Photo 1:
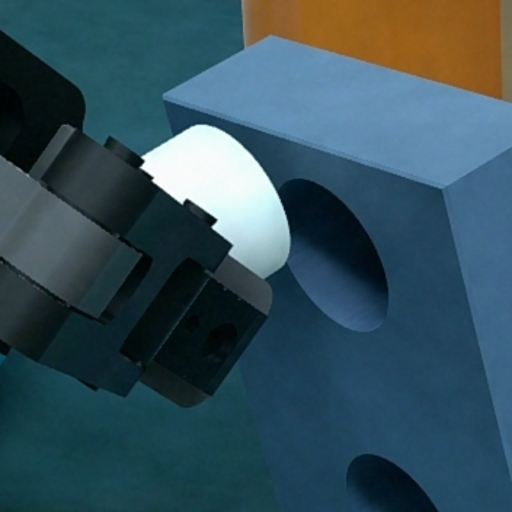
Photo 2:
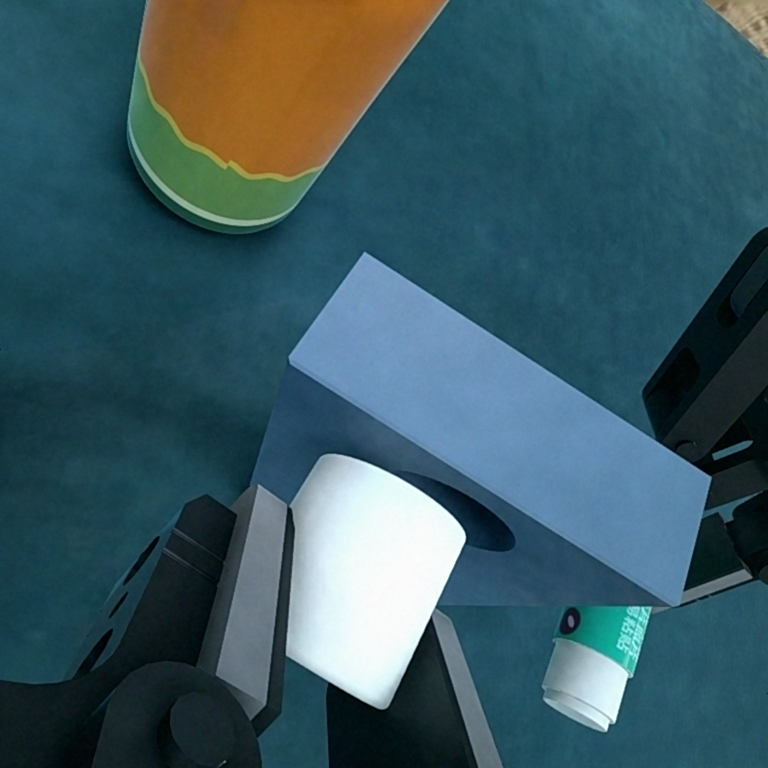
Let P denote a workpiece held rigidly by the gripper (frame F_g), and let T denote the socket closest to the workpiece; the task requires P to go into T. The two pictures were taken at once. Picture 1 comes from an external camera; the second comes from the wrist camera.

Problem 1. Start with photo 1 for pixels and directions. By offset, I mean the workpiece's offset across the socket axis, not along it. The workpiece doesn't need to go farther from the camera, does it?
No, it doesn't.
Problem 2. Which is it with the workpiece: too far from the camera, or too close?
Too far from the camera, 4.4 mm.
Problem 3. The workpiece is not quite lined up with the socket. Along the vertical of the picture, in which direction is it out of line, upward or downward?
Upward
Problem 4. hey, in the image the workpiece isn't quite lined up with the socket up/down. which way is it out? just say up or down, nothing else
up
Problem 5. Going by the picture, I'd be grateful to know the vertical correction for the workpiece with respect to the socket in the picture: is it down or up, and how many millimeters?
Down, 14.7 mm
